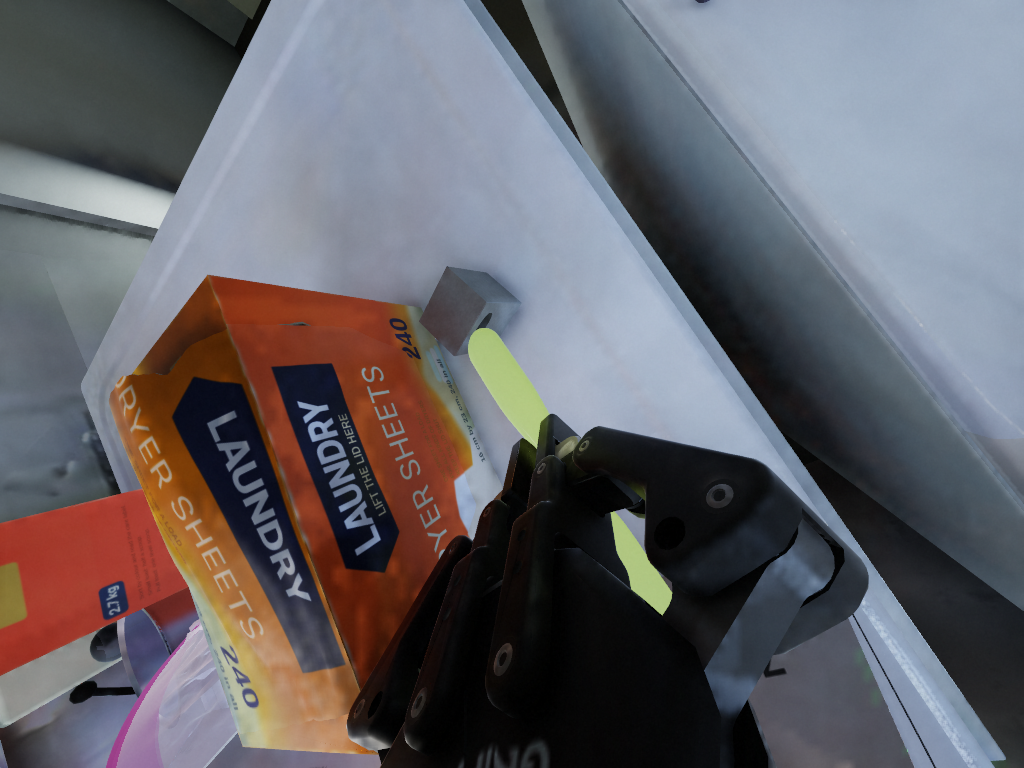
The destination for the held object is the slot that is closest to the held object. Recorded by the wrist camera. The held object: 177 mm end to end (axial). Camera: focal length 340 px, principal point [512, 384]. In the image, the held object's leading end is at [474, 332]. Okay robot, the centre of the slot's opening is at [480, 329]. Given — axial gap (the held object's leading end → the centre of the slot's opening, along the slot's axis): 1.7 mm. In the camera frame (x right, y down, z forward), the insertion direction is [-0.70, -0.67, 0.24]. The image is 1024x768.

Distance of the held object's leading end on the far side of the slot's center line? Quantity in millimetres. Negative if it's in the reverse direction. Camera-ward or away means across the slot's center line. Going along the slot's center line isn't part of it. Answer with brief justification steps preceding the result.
Leading end at [474, 332], slot at [480, 329]
Gap along the axis ≈ 1.7 mm
Pushed straight in, it lands at [472, 330]
Its miss has a component of 5.3 px nearer to the camera
Scale that way ≈ 0.77 px/mm
Offset = 5.3 / 0.77 = 6.9 mm
=> -6.9
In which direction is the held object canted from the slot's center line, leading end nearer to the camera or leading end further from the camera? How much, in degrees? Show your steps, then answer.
If it were straight, the held object would be seen about 66° from end-on
It's seen about 61° from end-on
Its back end leans 66 - 61 = 5° nearer to the camera, so its leading end points further from the camera
=> Further, 5 degrees
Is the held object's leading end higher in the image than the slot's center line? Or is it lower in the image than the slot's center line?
Lower
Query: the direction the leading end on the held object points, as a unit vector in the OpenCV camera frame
[-0.52, -0.80, 0.31]
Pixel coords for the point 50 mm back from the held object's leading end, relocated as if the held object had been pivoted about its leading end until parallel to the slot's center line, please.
[541, 396]
